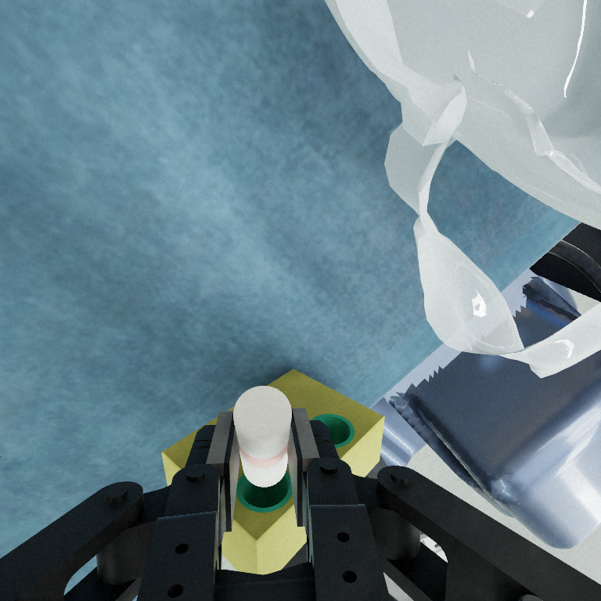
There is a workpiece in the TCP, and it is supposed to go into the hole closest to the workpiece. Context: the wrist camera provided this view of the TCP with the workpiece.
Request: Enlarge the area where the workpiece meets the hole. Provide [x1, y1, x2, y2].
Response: [190, 310, 470, 590]
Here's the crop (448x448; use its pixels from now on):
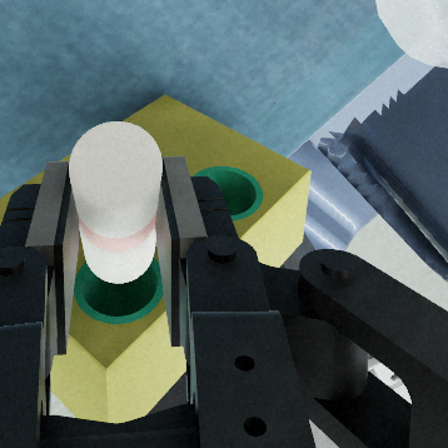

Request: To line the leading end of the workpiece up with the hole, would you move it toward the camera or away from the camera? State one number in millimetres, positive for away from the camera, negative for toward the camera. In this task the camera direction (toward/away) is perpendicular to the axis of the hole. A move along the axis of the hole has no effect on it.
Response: -0.2

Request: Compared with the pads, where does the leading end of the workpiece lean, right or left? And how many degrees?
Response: right, 1°

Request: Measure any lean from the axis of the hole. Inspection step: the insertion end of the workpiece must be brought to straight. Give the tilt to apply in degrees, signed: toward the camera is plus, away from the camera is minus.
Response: 27°

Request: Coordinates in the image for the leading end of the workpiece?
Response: (119, 246)

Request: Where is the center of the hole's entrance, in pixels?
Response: (119, 283)

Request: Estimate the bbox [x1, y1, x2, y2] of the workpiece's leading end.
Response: [84, 211, 154, 284]

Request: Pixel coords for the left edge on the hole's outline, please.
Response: (81, 286)

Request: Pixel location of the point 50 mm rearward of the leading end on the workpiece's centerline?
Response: (116, 180)

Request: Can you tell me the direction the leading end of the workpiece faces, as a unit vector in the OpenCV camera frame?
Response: [-0.06, 0.62, 0.79]

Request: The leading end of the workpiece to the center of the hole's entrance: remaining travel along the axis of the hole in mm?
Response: 14.2 mm

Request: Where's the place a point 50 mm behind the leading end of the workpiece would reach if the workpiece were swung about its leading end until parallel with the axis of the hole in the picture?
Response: (114, 99)

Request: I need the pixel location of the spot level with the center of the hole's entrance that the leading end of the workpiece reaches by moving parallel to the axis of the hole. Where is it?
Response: (121, 282)
